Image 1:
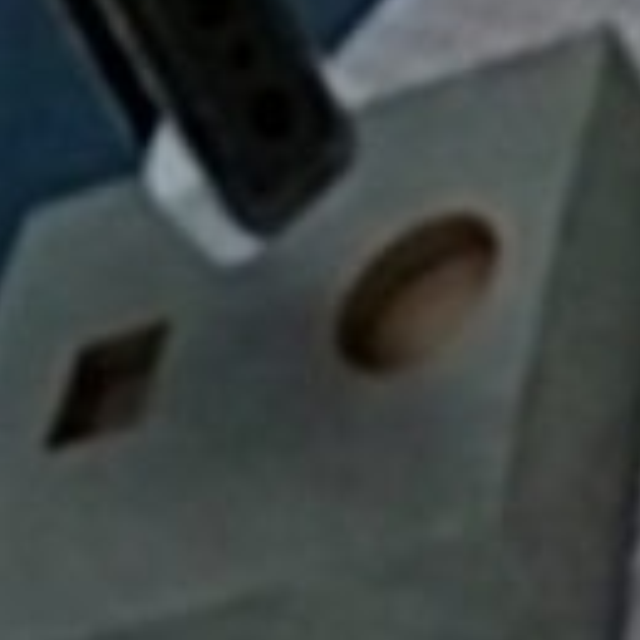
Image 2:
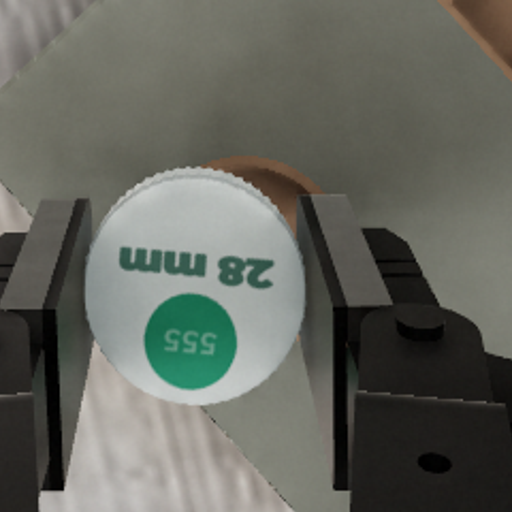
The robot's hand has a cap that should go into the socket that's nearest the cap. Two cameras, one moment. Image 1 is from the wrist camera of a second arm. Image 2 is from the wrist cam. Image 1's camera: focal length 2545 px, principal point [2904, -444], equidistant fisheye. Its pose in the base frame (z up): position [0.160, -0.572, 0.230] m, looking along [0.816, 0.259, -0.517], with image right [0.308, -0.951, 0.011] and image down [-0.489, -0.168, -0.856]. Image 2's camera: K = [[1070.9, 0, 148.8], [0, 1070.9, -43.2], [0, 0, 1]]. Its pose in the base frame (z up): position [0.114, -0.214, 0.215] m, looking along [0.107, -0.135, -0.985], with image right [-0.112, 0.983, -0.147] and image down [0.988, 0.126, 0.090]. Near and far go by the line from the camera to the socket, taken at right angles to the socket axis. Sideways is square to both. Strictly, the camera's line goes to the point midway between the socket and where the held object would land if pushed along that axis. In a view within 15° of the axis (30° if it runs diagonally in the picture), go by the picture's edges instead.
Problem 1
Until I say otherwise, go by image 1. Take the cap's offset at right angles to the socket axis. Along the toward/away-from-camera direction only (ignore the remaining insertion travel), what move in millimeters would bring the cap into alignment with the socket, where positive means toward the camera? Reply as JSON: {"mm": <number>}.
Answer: {"mm": -7.4}
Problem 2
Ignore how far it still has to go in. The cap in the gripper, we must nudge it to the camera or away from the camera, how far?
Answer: Away from the camera, 7.4 mm.
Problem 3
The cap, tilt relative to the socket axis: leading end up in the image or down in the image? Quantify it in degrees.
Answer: 15 degrees up
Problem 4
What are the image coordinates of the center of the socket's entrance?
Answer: [416, 290]
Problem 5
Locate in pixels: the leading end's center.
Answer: [275, 165]
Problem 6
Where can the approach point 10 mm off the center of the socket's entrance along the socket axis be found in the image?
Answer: [380, 236]
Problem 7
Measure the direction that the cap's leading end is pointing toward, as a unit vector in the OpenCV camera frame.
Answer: [0.14, 0.71, 0.69]
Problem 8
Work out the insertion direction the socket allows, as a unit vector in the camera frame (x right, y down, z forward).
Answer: [-0.01, 0.86, 0.52]
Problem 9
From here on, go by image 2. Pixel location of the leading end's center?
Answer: [194, 273]
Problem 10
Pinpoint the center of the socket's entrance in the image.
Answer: [247, 254]
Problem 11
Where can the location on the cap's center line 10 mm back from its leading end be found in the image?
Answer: [194, 283]
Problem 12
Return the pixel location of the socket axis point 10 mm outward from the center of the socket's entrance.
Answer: [244, 276]
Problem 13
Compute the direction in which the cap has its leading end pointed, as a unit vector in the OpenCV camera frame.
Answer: [0.04, 0.16, 0.99]
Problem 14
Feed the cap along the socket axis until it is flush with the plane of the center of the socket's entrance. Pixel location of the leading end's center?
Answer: [213, 204]
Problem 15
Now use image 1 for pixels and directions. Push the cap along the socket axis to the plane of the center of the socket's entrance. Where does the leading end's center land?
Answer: [394, 344]
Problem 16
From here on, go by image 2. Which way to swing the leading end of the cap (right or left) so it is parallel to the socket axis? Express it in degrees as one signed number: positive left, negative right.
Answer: -3
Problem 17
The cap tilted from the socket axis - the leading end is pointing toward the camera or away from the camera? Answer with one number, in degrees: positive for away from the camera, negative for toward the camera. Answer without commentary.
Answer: 15
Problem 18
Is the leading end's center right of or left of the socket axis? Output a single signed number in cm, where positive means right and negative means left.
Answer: -0.75
